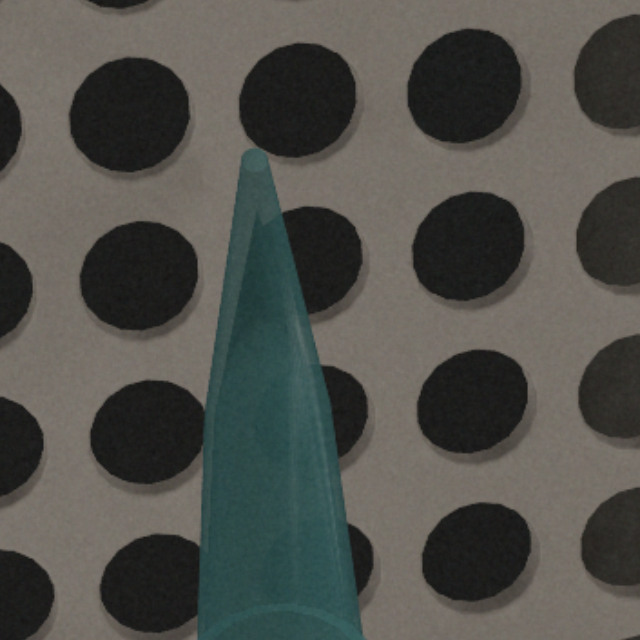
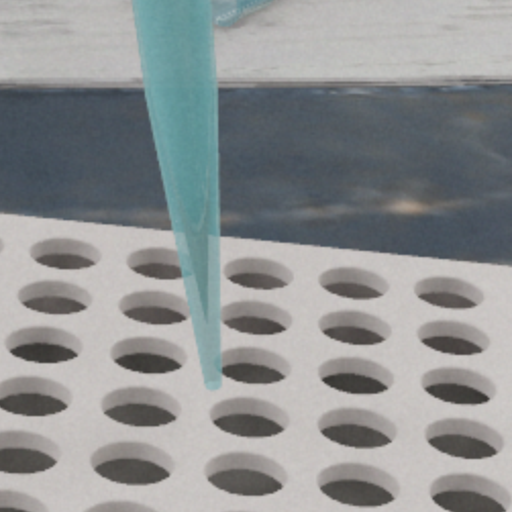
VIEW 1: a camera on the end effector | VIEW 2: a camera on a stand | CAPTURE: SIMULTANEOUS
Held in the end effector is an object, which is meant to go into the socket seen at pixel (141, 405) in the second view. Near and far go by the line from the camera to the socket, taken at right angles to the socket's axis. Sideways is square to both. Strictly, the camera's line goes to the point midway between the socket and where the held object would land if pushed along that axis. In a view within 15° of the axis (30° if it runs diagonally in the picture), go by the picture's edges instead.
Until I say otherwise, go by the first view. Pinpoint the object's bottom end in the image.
[254, 160]
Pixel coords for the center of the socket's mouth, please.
[132, 119]
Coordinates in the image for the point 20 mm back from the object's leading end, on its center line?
[262, 310]
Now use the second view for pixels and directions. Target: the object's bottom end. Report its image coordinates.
[213, 385]
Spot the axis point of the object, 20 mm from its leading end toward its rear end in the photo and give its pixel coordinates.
[193, 203]
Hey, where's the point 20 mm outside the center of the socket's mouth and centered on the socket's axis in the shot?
[153, 214]
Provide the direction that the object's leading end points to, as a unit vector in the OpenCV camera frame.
[0.05, 0.71, 0.70]
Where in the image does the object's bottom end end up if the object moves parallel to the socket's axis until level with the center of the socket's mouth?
[210, 423]
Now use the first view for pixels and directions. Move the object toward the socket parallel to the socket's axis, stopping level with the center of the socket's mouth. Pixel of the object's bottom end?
[242, 143]
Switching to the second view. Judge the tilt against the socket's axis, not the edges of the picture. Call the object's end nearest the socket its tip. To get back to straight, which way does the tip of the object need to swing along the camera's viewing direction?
Toward the camera
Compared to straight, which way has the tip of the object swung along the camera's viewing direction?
Away from the camera
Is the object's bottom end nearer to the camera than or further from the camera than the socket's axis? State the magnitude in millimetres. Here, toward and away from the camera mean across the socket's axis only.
nearer, 2.2 mm
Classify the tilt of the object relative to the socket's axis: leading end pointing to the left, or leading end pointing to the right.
right
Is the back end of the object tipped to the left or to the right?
left
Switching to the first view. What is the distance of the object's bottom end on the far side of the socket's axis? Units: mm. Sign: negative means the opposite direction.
5.0
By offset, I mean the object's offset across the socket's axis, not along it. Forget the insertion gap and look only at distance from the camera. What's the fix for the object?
Move it toward the camera.
